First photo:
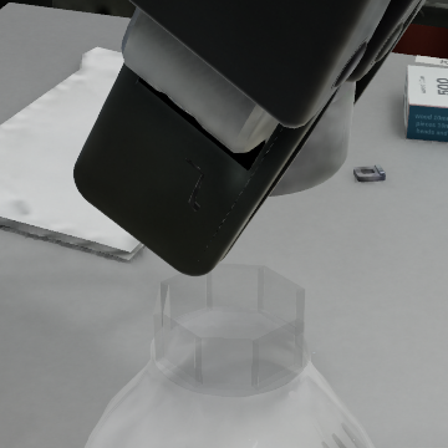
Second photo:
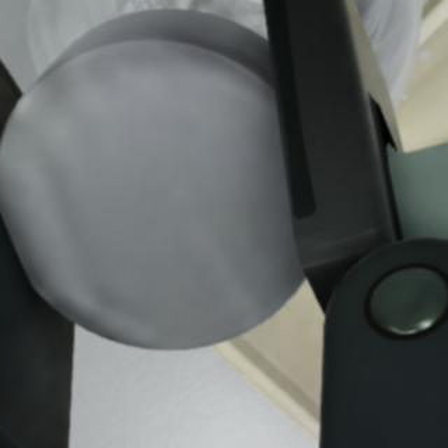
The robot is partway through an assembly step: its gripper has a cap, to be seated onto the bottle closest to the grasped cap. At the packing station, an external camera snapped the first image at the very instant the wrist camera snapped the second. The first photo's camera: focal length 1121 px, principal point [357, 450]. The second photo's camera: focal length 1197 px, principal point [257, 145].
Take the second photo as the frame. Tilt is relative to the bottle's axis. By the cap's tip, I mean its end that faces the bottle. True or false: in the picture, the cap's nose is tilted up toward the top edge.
True
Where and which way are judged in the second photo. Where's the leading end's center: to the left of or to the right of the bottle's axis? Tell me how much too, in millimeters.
1.8 mm right
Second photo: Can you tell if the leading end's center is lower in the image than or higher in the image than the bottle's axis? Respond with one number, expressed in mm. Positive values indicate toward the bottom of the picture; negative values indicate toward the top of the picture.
0.4
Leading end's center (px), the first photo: [242, 145]
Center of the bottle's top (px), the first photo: [231, 301]
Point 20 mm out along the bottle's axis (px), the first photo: [231, 181]
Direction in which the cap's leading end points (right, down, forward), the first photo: [-0.10, 0.73, 0.67]
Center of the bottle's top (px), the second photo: [188, 93]
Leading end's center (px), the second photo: [178, 157]
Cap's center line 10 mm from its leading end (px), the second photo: [161, 195]
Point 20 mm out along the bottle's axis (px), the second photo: [165, 139]
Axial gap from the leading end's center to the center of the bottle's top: 24.9 mm
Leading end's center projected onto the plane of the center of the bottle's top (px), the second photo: [204, 97]
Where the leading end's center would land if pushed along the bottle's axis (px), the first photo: [241, 298]
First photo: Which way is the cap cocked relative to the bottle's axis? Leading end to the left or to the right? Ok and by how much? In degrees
1 degree left
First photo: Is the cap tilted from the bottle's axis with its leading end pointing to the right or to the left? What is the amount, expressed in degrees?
1 degree left
